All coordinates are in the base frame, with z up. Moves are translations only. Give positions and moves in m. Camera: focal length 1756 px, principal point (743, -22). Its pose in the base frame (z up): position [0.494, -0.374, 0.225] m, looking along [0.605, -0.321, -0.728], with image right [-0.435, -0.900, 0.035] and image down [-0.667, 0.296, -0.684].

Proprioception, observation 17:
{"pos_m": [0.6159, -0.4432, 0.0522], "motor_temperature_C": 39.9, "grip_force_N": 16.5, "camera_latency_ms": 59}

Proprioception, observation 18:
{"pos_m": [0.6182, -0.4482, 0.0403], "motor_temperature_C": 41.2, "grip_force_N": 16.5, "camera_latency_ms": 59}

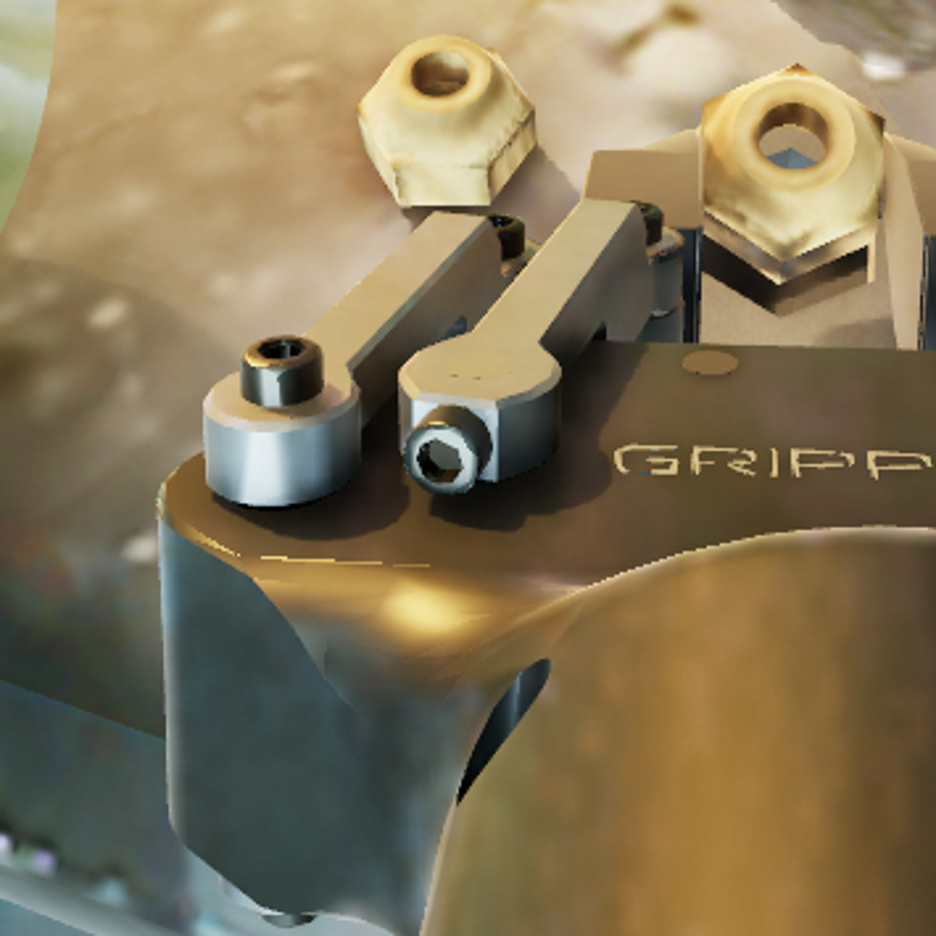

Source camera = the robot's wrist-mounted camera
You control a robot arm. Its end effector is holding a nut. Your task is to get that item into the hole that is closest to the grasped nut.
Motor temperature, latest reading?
41.2 C
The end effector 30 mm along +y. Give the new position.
[0.6182, -0.4182, 0.0403]
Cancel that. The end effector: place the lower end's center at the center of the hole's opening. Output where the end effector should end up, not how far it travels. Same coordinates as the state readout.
[0.6205, -0.4501, 0.0264]
